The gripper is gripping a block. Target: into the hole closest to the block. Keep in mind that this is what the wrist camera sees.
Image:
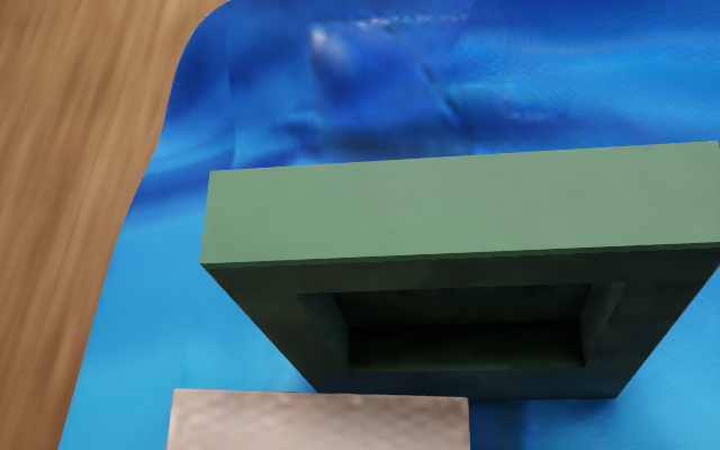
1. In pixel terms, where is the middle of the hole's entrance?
(460, 336)

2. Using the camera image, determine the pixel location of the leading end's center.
(319, 418)

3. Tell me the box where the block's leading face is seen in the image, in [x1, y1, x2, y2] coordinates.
[172, 387, 468, 441]

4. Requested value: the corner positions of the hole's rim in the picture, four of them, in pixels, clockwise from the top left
(294, 293), (627, 281), (583, 368), (347, 372)

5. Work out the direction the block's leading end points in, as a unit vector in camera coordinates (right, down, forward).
[0.02, -0.91, 0.41]

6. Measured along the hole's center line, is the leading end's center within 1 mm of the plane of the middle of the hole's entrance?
No

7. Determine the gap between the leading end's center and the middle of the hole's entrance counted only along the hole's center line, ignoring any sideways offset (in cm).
1.4 cm

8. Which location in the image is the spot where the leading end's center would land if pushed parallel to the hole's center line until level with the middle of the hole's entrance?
(322, 358)

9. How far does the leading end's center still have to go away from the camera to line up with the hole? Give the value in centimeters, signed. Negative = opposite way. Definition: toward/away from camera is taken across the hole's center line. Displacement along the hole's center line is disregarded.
-1.9

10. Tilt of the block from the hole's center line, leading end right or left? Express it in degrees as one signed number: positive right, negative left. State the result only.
0

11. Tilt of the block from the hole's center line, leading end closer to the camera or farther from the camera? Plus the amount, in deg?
0°

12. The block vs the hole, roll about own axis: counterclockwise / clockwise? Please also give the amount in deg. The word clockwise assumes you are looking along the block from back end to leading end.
Clockwise, 12°

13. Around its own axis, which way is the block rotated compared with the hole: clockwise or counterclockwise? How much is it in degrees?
Clockwise, 12°
